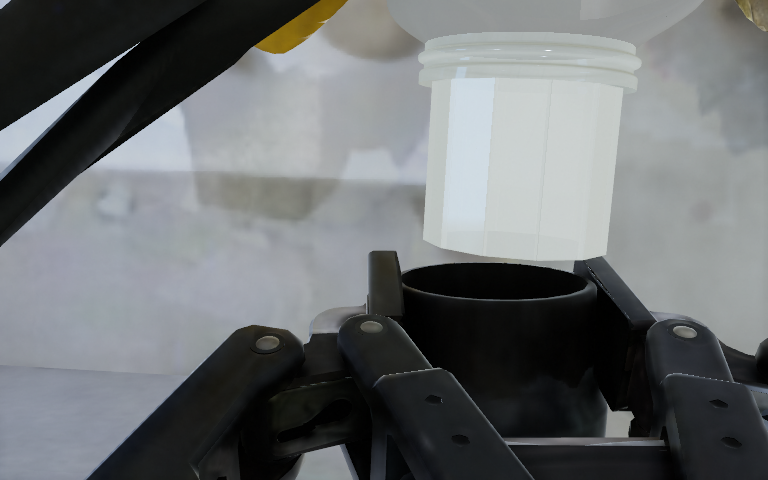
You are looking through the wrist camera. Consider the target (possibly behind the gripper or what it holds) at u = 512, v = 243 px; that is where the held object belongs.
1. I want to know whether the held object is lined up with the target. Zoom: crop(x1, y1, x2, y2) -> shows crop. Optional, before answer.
crop(310, 100, 690, 480)
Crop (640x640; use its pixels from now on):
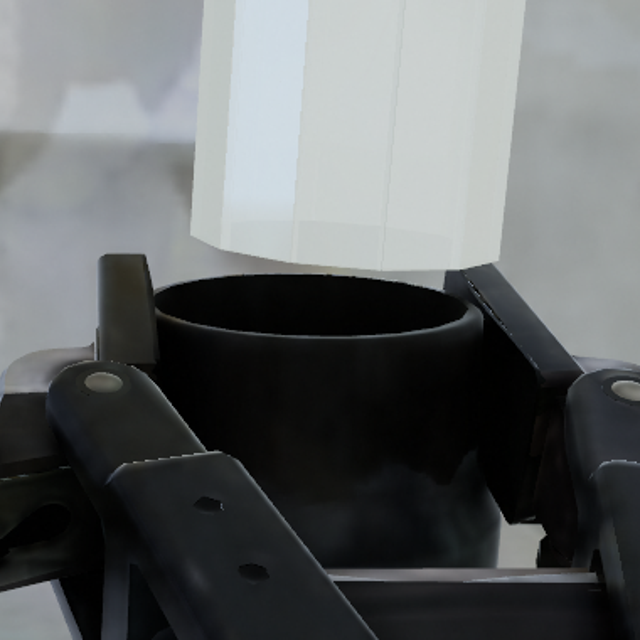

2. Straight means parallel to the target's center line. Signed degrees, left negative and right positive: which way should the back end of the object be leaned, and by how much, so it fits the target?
-3°

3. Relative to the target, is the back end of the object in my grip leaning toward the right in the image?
Yes

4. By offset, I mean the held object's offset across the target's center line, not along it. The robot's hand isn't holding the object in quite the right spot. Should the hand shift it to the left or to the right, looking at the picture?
It should shift it to the right.

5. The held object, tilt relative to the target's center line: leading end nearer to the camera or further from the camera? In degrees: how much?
0 degrees
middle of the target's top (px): x=341, y=241
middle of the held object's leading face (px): x=306, y=300
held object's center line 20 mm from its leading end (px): x=303, y=439
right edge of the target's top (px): x=498, y=253
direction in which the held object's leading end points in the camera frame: [-0.01, -0.99, -0.14]
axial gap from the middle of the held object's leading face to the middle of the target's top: 8 mm
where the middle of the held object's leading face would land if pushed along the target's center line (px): x=310, y=240
